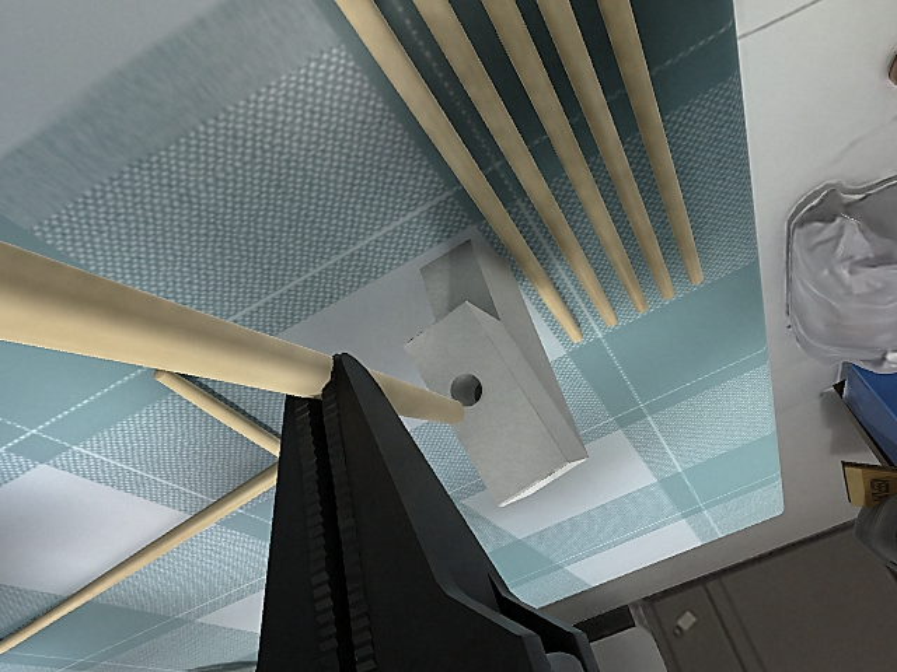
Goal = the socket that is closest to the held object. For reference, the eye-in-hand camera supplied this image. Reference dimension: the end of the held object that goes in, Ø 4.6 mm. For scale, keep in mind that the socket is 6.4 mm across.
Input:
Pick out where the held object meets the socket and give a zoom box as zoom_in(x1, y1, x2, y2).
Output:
zoom_in(370, 330, 550, 510)
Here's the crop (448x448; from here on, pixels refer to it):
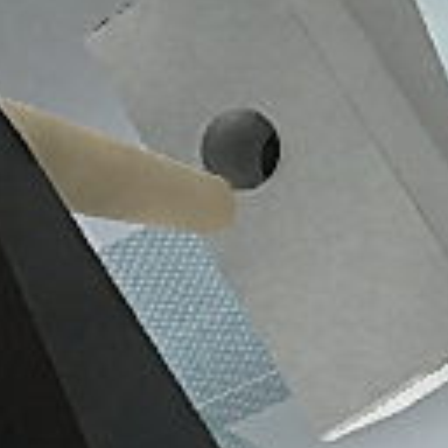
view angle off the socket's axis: 17 degrees
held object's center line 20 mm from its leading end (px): [93, 174]
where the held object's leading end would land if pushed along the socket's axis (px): [278, 211]
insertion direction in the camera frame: [0.32, 0.13, 0.94]
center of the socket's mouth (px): [240, 149]
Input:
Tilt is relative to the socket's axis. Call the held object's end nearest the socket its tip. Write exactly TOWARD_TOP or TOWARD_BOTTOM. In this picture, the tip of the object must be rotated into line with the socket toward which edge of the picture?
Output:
TOWARD_TOP
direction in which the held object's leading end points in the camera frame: [0.34, 0.19, 0.92]
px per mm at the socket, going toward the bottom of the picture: 13.0
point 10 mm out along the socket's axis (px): [199, 141]
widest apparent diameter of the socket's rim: 84 px
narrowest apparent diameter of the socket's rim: 79 px
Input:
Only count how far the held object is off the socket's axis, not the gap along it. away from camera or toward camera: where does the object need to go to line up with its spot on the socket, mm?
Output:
away from camera, 3.7 mm
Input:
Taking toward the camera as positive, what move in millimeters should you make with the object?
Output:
-3.7 mm
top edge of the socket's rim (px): [245, 108]
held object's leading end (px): [210, 205]
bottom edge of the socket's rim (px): [234, 190]
